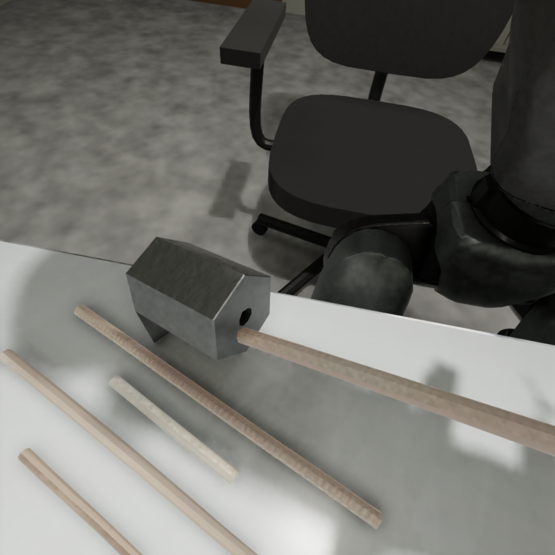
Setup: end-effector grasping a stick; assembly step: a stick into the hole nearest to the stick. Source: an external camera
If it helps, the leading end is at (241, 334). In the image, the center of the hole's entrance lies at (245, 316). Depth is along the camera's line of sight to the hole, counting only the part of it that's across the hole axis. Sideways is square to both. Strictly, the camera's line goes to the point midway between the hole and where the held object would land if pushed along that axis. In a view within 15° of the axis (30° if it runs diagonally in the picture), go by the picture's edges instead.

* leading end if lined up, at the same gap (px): (251, 319)
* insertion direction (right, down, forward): [-0.83, -0.34, 0.45]

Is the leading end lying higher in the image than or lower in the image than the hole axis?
lower

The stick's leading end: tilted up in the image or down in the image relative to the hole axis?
down
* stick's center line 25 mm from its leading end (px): (290, 351)
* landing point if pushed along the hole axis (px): (235, 331)

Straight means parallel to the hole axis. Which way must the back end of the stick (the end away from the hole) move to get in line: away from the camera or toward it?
Away from the camera

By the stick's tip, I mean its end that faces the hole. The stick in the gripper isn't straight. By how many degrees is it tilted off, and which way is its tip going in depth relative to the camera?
12°, tip away from the camera
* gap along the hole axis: 3.4 mm
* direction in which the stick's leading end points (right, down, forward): [-0.80, -0.14, 0.59]

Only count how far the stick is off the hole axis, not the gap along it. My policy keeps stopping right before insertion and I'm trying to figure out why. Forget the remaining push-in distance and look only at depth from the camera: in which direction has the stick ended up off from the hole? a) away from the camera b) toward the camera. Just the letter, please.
b

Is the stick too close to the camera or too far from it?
Too close
